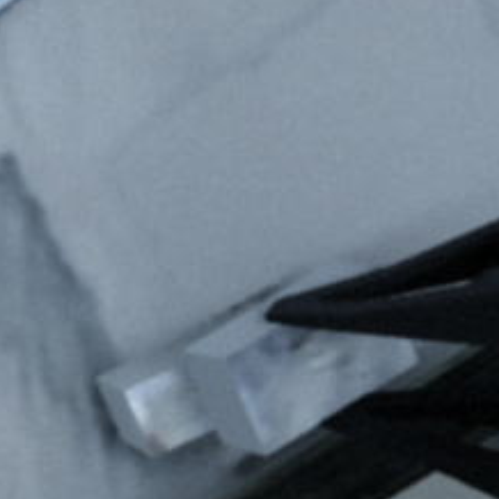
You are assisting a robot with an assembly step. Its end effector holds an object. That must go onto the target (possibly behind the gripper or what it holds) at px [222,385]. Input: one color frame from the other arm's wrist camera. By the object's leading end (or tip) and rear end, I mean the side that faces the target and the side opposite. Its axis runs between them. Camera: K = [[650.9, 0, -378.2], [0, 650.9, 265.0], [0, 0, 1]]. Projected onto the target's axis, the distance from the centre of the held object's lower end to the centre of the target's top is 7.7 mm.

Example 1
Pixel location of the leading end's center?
(275, 352)
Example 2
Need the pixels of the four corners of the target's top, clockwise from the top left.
(123, 390), (294, 309), (322, 379), (153, 458)
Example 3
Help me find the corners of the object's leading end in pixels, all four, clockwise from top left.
(181, 350), (329, 262), (366, 353), (221, 442)
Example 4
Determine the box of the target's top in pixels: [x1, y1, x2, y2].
[123, 309, 322, 458]
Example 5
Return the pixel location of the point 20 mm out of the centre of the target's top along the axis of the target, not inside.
(265, 401)
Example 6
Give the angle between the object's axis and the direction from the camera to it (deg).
52 deg
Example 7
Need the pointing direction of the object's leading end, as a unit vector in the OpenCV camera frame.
[-0.11, -0.06, 0.99]
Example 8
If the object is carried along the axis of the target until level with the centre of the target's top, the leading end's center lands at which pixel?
(258, 347)
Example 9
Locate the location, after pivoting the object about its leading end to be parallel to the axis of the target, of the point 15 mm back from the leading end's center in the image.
(311, 362)
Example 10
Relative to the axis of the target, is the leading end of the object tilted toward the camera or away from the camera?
Toward
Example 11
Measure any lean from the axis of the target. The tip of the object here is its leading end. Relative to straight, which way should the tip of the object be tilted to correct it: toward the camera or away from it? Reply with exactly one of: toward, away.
away
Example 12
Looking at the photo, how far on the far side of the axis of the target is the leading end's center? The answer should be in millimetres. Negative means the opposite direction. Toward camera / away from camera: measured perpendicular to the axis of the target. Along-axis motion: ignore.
+7.3
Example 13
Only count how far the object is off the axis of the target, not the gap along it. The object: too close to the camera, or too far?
Too far
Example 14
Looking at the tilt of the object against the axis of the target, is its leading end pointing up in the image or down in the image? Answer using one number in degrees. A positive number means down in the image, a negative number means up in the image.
+7
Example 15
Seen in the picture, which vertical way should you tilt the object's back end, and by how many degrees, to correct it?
Down, 7°
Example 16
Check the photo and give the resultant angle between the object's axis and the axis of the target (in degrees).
9 deg
